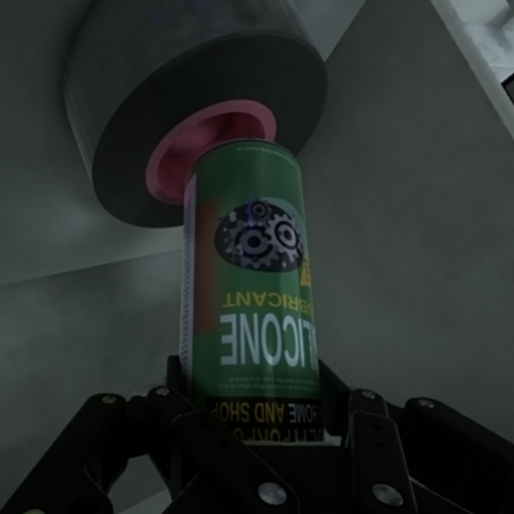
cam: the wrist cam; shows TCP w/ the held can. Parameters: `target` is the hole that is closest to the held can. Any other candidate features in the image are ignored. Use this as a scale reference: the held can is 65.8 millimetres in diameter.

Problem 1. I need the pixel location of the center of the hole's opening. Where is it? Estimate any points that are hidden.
(210, 162)
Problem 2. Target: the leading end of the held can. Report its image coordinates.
(241, 182)
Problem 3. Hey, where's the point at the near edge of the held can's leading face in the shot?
(229, 138)
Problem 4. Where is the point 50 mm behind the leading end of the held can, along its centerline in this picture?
(243, 259)
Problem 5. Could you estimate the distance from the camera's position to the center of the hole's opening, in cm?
21.4 cm
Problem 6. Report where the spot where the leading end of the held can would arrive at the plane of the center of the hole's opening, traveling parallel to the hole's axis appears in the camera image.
(228, 153)
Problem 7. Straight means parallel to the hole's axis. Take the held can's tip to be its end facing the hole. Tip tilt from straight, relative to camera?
15° away from the camera.
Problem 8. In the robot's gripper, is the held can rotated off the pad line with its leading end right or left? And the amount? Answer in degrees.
0°
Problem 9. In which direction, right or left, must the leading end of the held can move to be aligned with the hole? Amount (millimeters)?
Left, 11.3 mm
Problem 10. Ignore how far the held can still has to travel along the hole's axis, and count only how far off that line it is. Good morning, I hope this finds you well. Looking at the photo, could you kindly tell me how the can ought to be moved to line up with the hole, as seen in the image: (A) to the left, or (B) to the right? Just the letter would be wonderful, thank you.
A
